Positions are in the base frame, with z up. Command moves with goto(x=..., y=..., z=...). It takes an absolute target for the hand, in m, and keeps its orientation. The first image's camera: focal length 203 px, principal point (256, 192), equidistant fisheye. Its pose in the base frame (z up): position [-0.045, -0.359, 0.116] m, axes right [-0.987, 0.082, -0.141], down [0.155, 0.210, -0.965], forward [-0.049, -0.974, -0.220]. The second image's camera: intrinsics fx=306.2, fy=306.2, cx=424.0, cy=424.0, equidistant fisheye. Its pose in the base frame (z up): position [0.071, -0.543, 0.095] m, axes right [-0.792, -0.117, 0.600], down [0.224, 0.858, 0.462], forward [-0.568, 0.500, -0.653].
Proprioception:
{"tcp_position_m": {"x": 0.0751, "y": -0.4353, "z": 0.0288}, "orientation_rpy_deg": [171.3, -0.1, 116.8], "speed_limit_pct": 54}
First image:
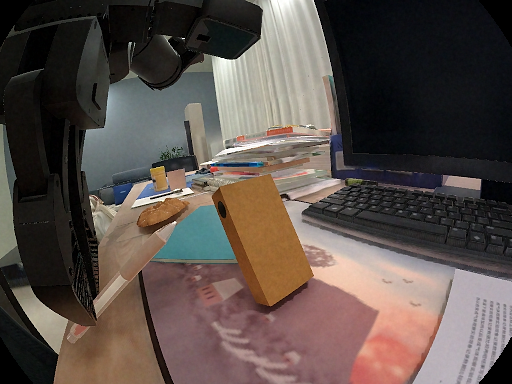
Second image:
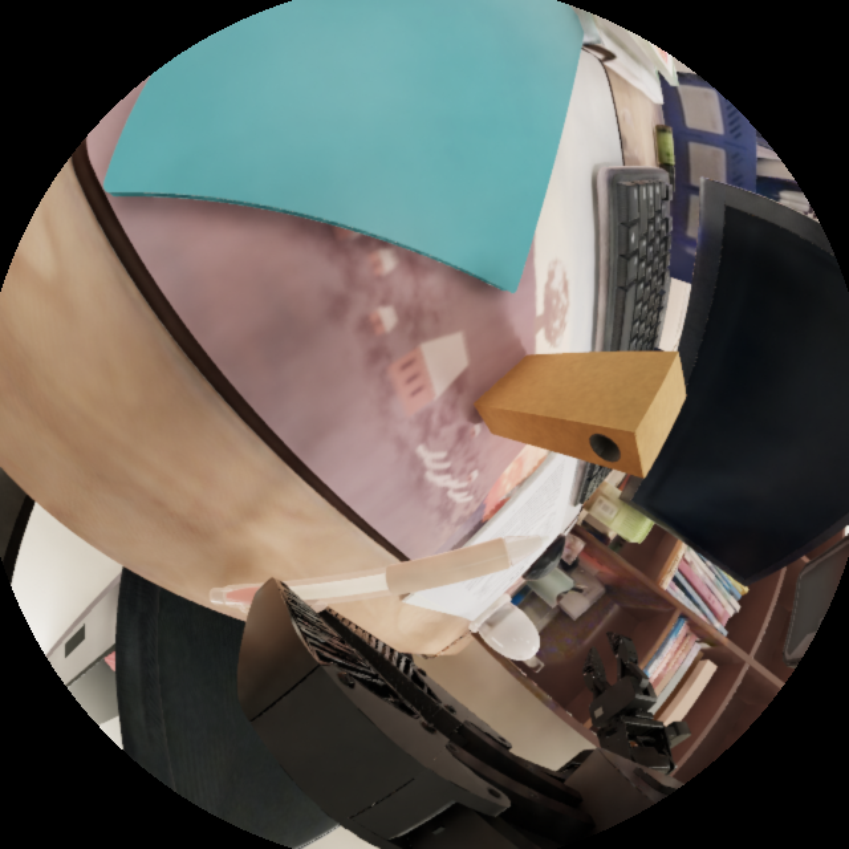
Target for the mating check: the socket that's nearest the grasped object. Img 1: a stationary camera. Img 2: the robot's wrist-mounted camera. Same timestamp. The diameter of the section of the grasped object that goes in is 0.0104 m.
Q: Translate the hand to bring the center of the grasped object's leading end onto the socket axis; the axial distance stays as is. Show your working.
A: Now at {"x": 0.0751, "y": -0.4353, "z": 0.0288}
Move by {"x": 0.0023, "y": -0.0038, "z": -0.0031}
x: 0.0751 + 0.0023 = 0.0774
y: -0.4353 - 0.0038 = -0.4391
z: 0.0288 - 0.0031 = 0.0257
Answer: goto(x=0.0774, y=-0.4391, z=0.0257)
